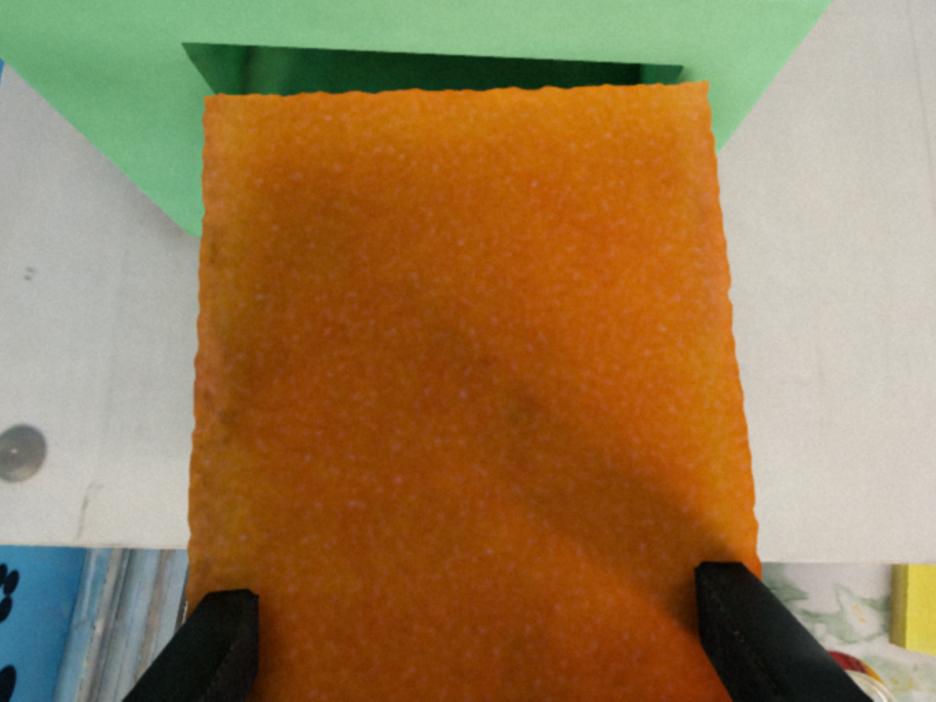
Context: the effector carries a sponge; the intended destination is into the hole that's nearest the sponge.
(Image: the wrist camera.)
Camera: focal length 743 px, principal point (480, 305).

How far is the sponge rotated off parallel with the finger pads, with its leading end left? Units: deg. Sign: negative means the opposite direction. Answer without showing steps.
0
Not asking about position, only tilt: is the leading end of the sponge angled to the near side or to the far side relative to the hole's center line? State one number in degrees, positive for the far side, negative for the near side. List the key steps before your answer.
If it were straight, the sponge would be seen about 62° from end-on
It's seen about 66° from end-on
Its rear end leans 66 - 62 = 4° to the far side, so its leading end points to the near side
So: -4
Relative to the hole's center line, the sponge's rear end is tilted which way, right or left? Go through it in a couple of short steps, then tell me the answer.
Leading end at (458, 118)
50 mm back along its center line: (471, 466)
If it were straight, that would be at (441, 467)
The difference has a component of 30.7 px right
At about 7.52 px/mm, that's 30.7 / 7.52 = 4.1 mm
Its rear end leans asin(4.1 / 50) = 5° that way, so its leading end points left
So: Right
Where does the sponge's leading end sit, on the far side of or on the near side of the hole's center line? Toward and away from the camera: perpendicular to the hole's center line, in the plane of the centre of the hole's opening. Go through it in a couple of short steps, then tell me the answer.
Leading end at (458, 118), hole at (435, 97)
Gap along the axis ≈ 4.4 mm
Pushed straight in, it lands at (459, 91)
Its miss has a component of 7.2 px to the near side
Scale that way ≈ 3.48 px/mm
Offset = 7.2 / 3.48 = 2.1 mm
So: Near side
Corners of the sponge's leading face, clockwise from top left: (203, 92), (708, 77), (666, 139), (250, 152)
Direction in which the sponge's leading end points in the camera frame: [-0.04, -0.99, 0.16]
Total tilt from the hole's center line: 7°
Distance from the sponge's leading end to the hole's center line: 4.1 mm
